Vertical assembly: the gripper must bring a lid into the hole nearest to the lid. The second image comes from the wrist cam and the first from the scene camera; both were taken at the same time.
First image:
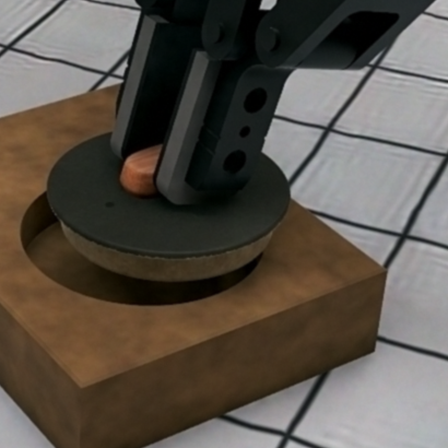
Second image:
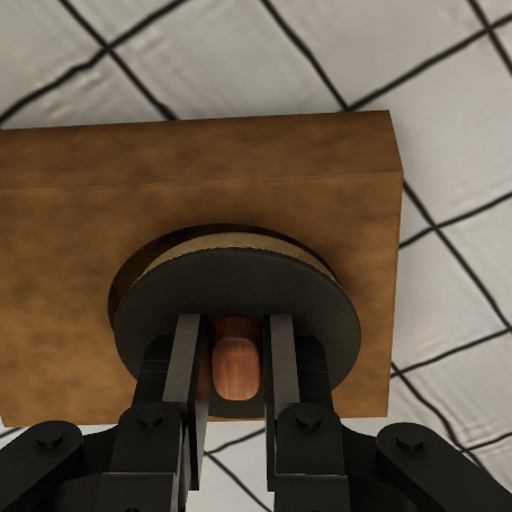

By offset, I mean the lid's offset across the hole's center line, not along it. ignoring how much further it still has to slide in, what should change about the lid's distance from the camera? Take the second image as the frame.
make it farther
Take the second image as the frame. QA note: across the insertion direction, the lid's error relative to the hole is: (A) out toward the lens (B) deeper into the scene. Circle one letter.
A
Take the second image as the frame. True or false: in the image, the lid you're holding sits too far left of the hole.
False
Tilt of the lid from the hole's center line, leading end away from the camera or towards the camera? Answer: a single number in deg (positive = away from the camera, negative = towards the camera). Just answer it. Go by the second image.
0
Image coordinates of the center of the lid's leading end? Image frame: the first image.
(166,222)
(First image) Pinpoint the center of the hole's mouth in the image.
(142,232)
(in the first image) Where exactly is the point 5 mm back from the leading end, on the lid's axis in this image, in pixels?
(167,206)
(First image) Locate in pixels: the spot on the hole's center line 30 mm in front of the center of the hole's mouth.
(147,129)
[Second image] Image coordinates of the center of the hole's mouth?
(226,314)
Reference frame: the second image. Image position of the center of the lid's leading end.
(237,309)
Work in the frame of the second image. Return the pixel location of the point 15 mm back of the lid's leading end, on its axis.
(236,354)
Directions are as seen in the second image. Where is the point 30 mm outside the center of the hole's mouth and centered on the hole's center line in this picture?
(224,408)
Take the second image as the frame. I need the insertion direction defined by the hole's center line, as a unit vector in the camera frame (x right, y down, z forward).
[0.03, -0.62, 0.79]
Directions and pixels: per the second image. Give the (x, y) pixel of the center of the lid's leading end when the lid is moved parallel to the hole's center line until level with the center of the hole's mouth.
(237,300)
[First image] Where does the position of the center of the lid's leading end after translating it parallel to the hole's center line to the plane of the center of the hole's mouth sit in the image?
(165,233)
